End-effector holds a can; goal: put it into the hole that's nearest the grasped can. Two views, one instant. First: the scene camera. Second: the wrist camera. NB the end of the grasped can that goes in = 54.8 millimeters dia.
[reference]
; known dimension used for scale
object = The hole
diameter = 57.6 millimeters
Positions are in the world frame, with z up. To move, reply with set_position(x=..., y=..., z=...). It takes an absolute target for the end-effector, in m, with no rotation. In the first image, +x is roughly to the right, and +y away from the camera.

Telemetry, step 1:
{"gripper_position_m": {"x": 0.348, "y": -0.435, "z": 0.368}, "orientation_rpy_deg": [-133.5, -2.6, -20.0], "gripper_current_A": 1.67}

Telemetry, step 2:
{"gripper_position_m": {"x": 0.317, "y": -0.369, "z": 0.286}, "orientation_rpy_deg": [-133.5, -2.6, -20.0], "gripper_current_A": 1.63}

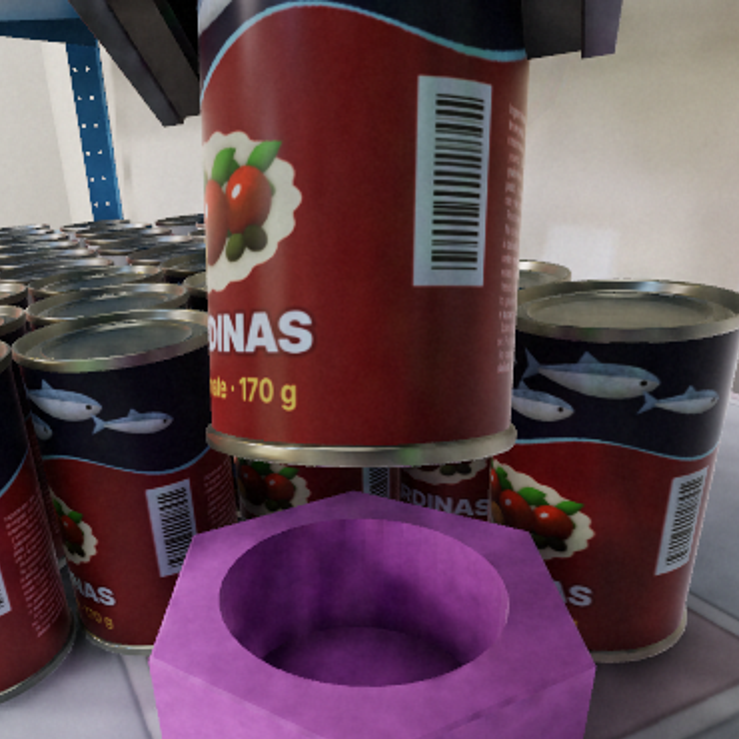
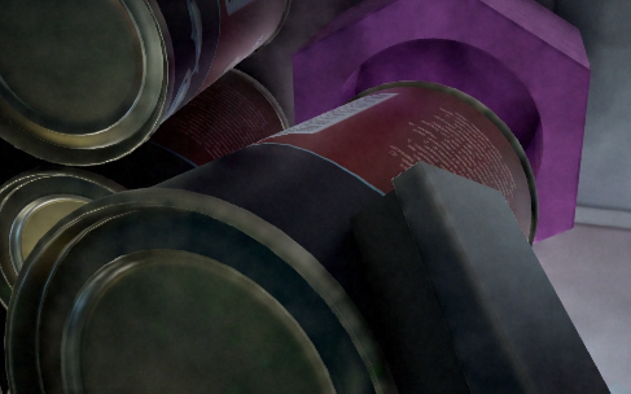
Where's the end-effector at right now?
{"x": 0.317, "y": -0.369, "z": 0.286}
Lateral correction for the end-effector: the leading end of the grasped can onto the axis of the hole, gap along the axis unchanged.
set_position(x=0.317, y=-0.369, z=0.286)
